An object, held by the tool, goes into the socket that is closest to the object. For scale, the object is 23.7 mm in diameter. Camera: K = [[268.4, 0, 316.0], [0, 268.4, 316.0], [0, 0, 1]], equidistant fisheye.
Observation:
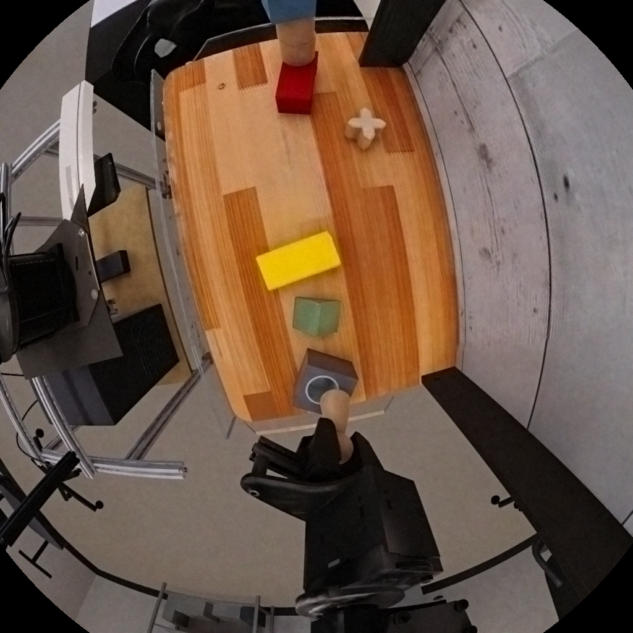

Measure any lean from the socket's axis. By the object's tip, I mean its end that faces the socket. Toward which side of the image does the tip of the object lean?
Right

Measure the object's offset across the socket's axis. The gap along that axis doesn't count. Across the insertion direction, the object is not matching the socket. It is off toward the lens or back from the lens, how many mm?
Back from the lens, 1.6 mm.

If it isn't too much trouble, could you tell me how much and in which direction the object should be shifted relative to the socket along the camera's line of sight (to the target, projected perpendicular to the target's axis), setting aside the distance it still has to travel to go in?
1.6 mm toward the camera

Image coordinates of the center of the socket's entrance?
[322, 390]

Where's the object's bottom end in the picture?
[335, 401]

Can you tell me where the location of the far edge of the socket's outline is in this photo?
[324, 402]

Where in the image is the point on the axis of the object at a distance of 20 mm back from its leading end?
[335, 418]

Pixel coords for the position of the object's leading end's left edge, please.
[320, 403]

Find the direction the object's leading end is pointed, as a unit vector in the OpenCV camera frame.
[0.04, -0.30, 0.95]

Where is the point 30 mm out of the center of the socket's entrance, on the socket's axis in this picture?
[324, 410]

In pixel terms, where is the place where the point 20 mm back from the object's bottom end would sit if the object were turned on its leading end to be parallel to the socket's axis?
[338, 416]

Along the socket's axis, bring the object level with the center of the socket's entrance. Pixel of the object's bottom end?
[333, 390]

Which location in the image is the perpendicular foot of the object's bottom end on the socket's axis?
[323, 401]
